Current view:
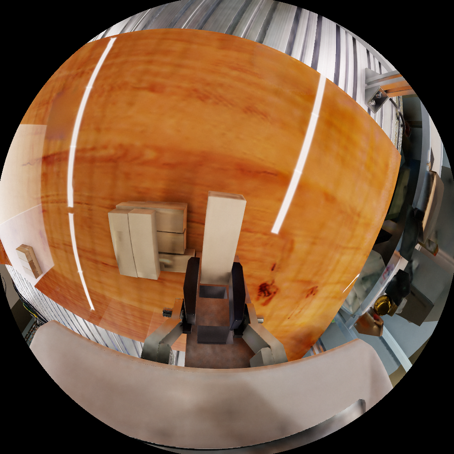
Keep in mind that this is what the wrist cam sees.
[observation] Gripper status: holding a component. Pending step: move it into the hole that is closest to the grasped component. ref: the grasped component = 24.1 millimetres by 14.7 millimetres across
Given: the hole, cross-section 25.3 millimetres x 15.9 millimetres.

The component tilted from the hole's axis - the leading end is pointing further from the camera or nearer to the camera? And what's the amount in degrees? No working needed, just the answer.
5 degrees further

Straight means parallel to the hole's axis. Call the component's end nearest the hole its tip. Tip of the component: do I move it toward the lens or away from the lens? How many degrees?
Toward the lens, 5°

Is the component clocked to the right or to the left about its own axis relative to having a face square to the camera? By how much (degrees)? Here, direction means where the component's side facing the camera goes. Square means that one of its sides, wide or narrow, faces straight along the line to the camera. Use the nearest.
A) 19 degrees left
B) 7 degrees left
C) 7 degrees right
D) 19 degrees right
C

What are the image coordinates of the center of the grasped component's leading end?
(213, 278)

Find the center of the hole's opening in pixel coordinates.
(213, 292)

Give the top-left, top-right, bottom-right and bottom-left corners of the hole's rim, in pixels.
(199, 285), (225, 286), (227, 298), (198, 297)

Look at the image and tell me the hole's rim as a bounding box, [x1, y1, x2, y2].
[198, 285, 227, 298]

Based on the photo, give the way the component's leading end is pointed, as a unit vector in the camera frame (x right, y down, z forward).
[-0.15, 0.88, 0.44]

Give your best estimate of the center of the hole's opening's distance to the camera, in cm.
15.0 cm

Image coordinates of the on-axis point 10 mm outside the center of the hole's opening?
(214, 284)

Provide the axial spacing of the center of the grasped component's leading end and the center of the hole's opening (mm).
14

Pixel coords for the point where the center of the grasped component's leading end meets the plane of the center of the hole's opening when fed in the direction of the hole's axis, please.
(212, 289)

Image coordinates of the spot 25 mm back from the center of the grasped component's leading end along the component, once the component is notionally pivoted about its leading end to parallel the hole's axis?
(217, 255)

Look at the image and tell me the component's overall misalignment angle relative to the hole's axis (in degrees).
5
